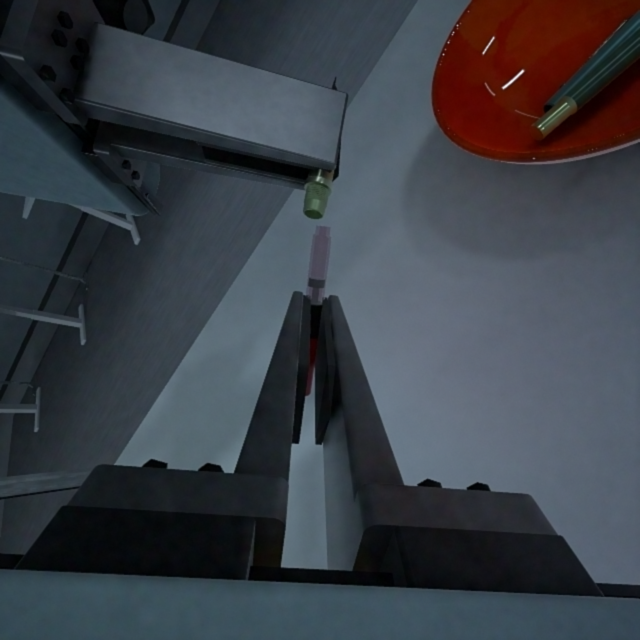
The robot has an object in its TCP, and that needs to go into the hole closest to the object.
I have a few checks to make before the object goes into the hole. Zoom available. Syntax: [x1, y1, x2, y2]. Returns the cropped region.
[270, 170, 390, 290]
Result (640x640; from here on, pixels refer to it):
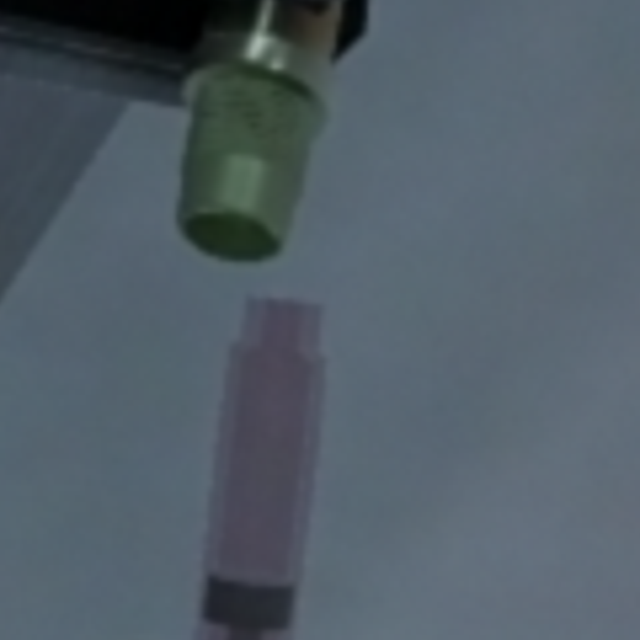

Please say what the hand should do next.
Swing the object's rear end 5° to the left and 24° toward the viewer, pivoting on its leading end. Move the object 5 mm to the left and 4 mm away from the viewer. Then guide it straight in.
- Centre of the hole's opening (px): (230, 237)
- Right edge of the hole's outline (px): (279, 247)
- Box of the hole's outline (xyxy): [182, 212, 279, 261]
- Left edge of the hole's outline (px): (181, 226)
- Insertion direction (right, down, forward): [0.18, -0.98, 0.13]
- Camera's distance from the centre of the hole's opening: 12.9 cm
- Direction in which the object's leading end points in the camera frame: [0.12, -0.95, -0.29]
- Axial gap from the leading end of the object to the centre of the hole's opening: 6 mm
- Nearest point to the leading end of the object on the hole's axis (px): (216, 309)
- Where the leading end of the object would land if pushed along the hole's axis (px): (299, 225)
